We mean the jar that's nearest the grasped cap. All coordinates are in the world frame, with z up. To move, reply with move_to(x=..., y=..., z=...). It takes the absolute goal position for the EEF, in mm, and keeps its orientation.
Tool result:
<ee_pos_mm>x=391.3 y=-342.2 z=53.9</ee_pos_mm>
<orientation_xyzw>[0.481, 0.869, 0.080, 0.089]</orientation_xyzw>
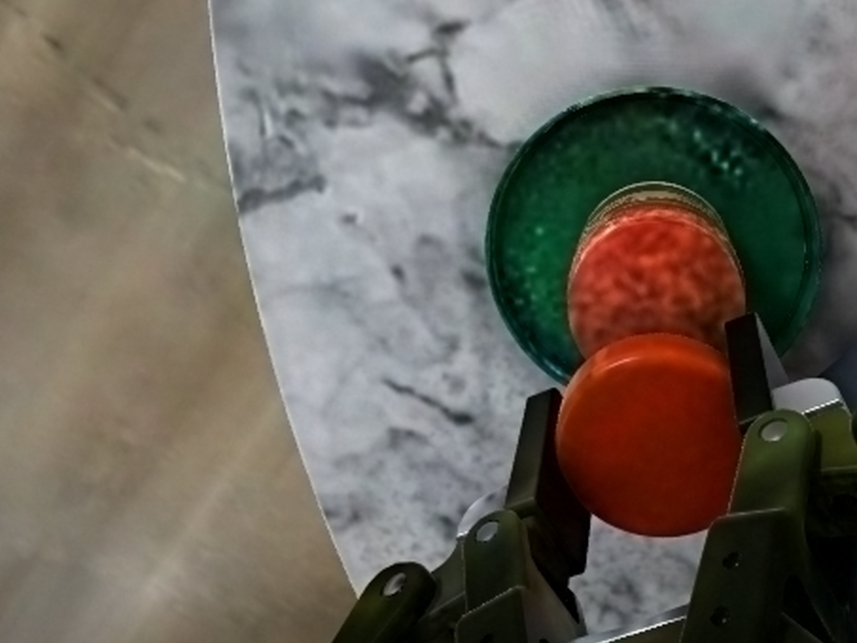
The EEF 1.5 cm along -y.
move_to(x=391.3, y=-357.2, z=53.9)
